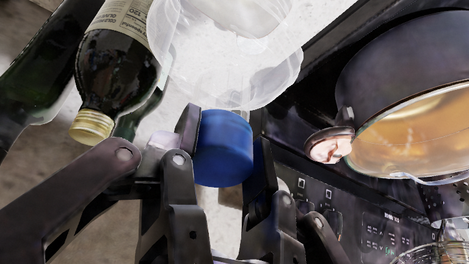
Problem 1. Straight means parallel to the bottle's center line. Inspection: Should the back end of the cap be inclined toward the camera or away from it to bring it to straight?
The back end should be inclined 10° away from the camera.

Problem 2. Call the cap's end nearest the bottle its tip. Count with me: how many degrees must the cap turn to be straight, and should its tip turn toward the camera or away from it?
10 degrees, toward the camera.

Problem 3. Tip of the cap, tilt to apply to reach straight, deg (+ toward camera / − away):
10°

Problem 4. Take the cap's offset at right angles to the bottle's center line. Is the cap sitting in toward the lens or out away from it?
out

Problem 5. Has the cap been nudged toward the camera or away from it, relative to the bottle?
Away from it

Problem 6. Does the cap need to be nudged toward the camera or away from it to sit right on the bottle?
Toward it
